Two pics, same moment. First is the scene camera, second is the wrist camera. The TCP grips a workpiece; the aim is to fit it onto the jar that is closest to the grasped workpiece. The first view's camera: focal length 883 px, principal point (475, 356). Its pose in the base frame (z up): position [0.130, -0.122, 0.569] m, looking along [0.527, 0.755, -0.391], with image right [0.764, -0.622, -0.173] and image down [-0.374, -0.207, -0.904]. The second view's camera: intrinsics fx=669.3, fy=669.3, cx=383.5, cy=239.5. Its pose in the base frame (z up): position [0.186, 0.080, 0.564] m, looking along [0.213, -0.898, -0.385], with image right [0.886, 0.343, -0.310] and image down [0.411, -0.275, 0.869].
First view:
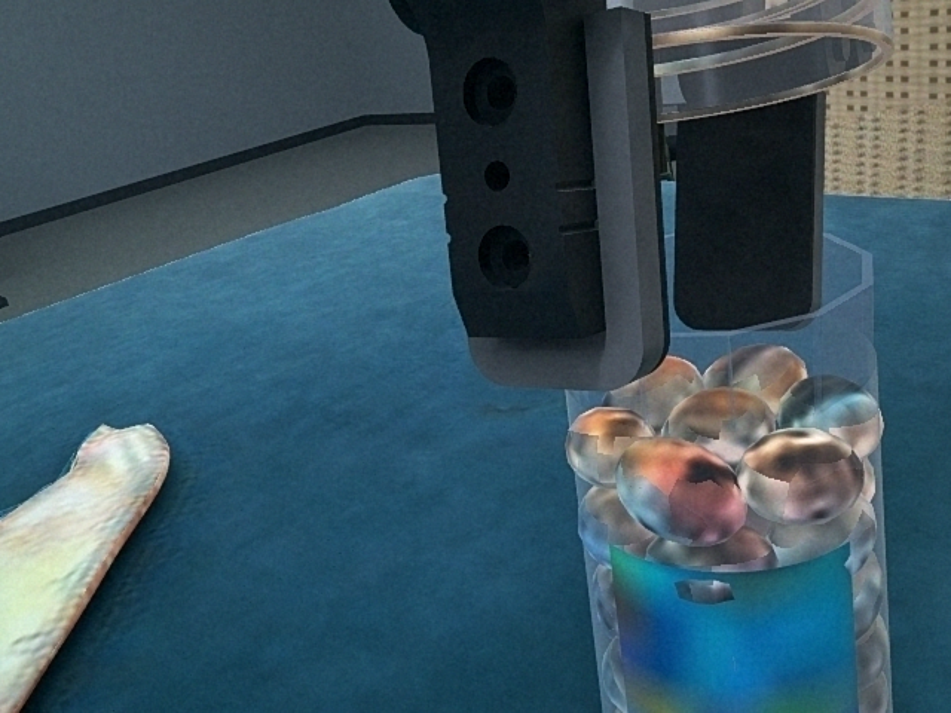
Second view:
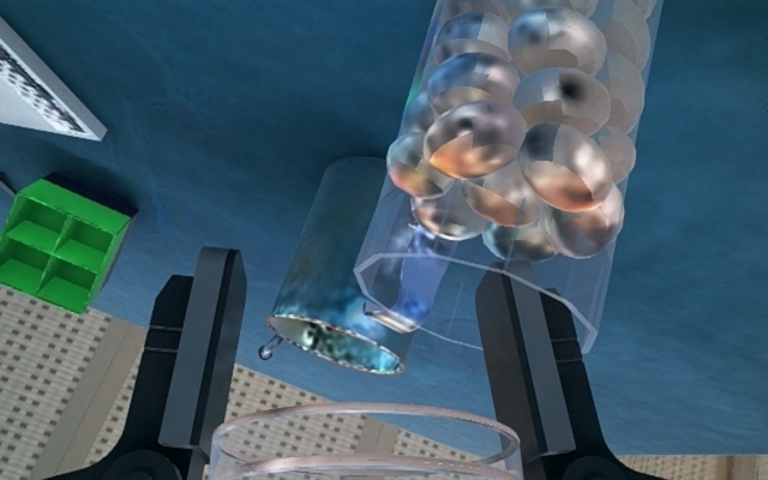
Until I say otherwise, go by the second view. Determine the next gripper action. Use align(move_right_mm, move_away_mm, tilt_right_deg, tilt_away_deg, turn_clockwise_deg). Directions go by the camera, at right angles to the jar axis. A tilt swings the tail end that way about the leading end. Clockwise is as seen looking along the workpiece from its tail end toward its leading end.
align(11.5, -0.4, -17, 6, 0)
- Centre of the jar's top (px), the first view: (706, 274)
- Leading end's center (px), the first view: (666, 92)
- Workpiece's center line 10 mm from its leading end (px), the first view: (661, 15)
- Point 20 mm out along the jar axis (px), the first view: (696, 147)
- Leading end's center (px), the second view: (366, 442)
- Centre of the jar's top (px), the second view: (470, 311)
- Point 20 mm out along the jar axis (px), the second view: (442, 409)
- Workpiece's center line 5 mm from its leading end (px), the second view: (365, 471)
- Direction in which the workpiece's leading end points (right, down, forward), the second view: [0.01, -0.87, 0.49]
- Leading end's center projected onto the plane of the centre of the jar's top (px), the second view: (414, 294)
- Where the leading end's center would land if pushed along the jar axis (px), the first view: (684, 302)
